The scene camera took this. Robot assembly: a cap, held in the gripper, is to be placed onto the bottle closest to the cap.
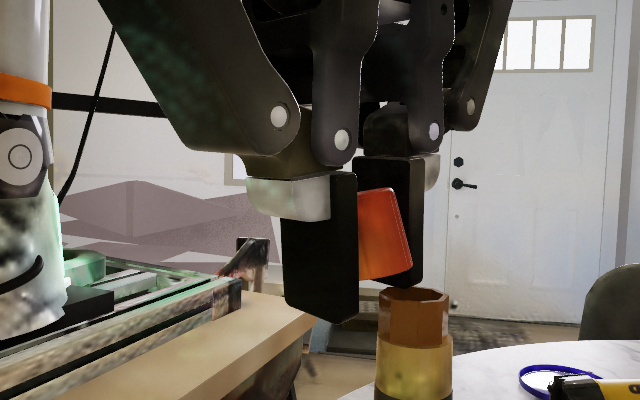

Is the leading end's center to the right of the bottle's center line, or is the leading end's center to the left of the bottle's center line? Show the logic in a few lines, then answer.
Leading end at (369, 271), bottle at (413, 293)
Gap along the axis ≈ 6.4 mm
Pushed straight on, it lands at (368, 295)
Its miss has a component of 44.5 px left
Scale that way ≈ 3.72 px/mm
Offset = 44.5 / 3.72 = 12.0 mm
=> Left
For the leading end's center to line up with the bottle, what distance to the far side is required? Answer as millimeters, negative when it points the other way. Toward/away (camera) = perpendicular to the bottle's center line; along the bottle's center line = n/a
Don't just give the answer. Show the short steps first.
Leading end at (369, 271), bottle at (413, 293)
Gap along the axis ≈ 6.4 mm
Pushed straight on, it lands at (368, 295)
Its miss has a component of 4.1 px to the near side
Scale that way ≈ 0.92 px/mm
Offset = 4.1 / 0.92 = 4.5 mm
=> 4.5
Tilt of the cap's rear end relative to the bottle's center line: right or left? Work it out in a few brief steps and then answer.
Leading end at (369, 271)
10 mm back along its center line: (363, 234)
If it were straight, that would be at (370, 234)
The difference has a component of 7.3 px left
At about 3.75 px/mm, that's 7.3 / 3.75 = 1.9 mm
Its rear end leans asin(1.9 / 10) = 11° that way, so its leading end points right
=> Left
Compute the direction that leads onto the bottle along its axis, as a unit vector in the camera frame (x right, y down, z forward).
[-0.02, 1.00, 0.07]
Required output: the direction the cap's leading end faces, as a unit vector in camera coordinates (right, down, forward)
[0.17, 0.99, 0.02]
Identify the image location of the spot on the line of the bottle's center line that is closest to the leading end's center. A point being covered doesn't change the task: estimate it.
(414, 270)
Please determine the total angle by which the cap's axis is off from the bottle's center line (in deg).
11°
